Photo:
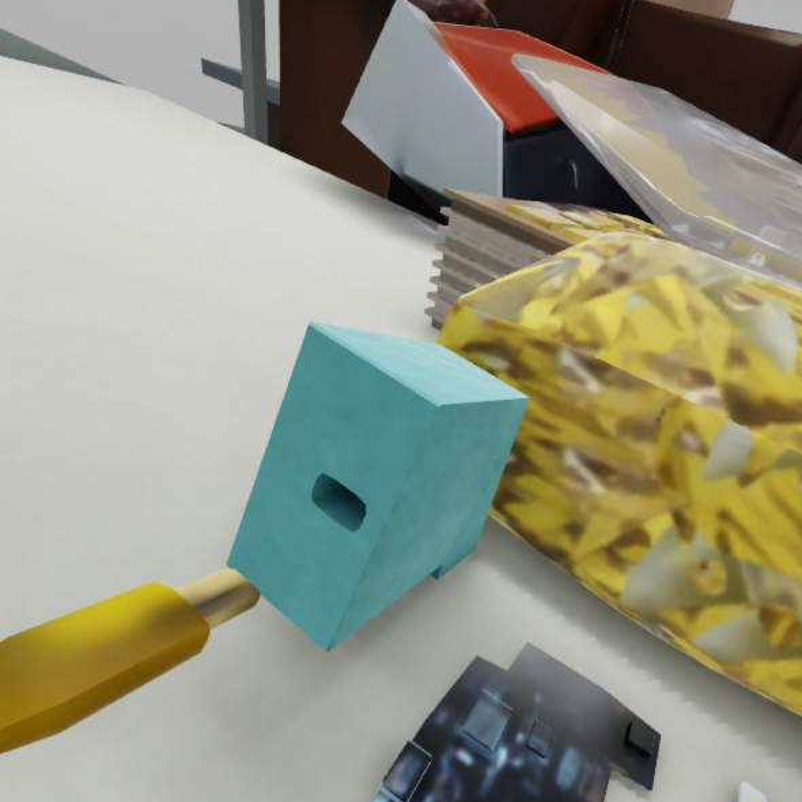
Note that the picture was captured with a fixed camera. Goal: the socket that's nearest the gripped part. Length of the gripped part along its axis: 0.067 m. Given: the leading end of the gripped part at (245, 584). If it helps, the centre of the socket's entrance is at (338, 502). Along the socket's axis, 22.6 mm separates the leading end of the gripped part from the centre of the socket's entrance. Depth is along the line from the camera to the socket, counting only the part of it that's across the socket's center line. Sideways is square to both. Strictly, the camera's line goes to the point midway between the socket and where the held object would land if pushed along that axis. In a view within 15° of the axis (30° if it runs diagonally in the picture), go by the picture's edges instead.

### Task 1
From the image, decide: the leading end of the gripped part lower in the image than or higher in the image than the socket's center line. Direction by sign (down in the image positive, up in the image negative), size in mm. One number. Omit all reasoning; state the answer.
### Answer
6

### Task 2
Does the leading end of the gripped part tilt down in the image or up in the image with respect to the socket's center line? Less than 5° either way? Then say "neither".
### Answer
neither

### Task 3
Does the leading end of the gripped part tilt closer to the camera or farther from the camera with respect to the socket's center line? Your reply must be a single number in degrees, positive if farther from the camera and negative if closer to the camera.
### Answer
-1

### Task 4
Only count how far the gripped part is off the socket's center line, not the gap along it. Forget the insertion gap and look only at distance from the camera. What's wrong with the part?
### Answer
Too close to the camera.

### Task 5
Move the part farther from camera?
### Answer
Yes
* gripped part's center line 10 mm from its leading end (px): (151, 628)
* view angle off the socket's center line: 45°
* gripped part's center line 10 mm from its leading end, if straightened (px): (152, 627)
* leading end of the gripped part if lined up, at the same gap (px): (207, 548)
